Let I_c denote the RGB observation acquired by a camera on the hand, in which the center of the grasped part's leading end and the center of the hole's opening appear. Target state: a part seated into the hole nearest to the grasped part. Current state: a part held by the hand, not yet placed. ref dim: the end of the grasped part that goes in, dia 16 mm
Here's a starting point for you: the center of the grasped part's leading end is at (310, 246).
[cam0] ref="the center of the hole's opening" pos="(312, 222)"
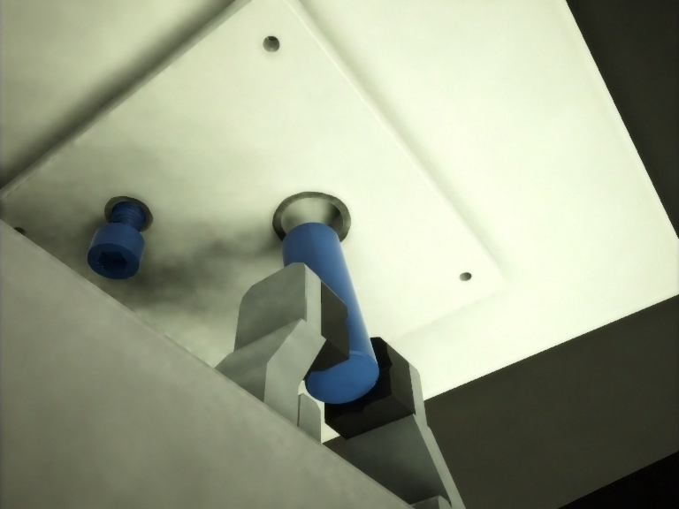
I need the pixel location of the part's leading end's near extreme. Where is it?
(310, 221)
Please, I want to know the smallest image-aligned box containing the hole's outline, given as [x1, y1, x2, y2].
[281, 198, 343, 245]
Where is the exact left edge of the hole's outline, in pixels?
(280, 222)
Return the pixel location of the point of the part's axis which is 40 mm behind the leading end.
(336, 349)
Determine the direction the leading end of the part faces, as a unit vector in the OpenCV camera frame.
[-0.18, -0.58, 0.79]
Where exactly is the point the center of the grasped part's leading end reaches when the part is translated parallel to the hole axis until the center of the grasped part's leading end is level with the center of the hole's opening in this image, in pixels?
(310, 232)
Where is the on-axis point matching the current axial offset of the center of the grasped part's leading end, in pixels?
(311, 236)
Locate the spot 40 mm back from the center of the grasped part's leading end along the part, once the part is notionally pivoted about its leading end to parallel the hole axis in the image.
(309, 364)
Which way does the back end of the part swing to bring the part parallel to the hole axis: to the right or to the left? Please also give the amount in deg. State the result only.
left, 9°
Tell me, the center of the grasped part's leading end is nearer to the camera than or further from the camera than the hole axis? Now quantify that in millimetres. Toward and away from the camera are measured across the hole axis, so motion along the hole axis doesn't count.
further, 3 mm
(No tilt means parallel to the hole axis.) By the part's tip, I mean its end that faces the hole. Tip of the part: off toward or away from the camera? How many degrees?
Away, 6°
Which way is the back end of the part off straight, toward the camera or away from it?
Toward the camera, by 6°.
